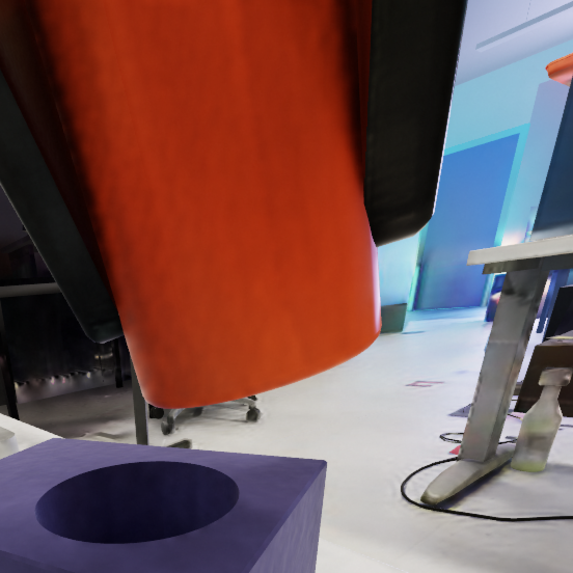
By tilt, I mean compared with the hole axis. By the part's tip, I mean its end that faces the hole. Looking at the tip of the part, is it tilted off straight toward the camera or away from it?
Away
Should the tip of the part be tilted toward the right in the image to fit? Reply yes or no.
no
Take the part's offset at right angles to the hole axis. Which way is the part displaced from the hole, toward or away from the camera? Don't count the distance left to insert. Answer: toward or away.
toward
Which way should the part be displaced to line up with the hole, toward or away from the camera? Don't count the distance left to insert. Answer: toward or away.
away
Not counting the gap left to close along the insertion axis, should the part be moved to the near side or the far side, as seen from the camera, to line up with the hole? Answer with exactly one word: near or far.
far
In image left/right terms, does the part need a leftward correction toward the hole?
Yes
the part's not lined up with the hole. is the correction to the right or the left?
to the left
